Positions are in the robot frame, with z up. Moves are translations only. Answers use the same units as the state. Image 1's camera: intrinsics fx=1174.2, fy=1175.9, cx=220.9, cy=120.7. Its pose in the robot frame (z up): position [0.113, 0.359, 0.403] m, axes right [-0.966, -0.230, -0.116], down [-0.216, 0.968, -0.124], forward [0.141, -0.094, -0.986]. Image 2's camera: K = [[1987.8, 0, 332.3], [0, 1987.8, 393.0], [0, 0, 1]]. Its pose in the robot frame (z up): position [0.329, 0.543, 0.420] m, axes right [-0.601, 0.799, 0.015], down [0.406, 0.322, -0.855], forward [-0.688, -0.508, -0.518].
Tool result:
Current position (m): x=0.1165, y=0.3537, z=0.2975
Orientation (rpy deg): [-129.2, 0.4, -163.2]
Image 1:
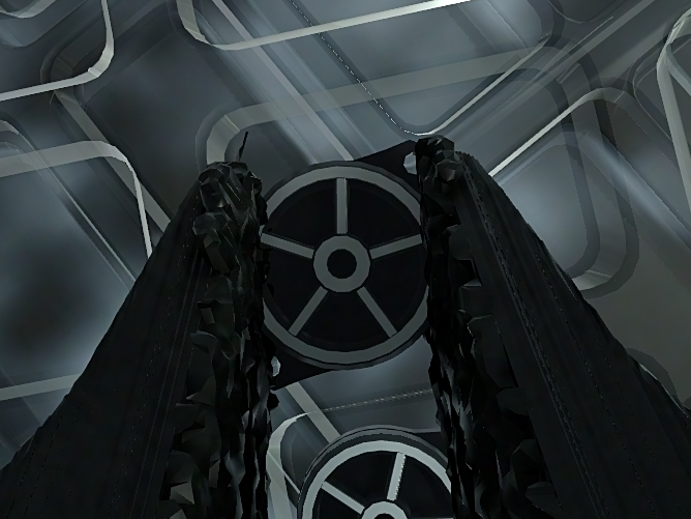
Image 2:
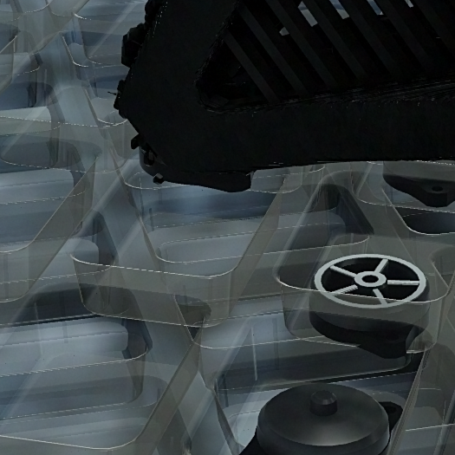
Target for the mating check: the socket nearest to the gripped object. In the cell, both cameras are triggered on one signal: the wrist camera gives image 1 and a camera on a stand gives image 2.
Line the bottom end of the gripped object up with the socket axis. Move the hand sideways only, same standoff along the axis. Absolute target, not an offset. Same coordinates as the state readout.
x=0.1113, y=0.3449, z=0.2975

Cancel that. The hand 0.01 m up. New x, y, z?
x=0.1165, y=0.3537, z=0.3075
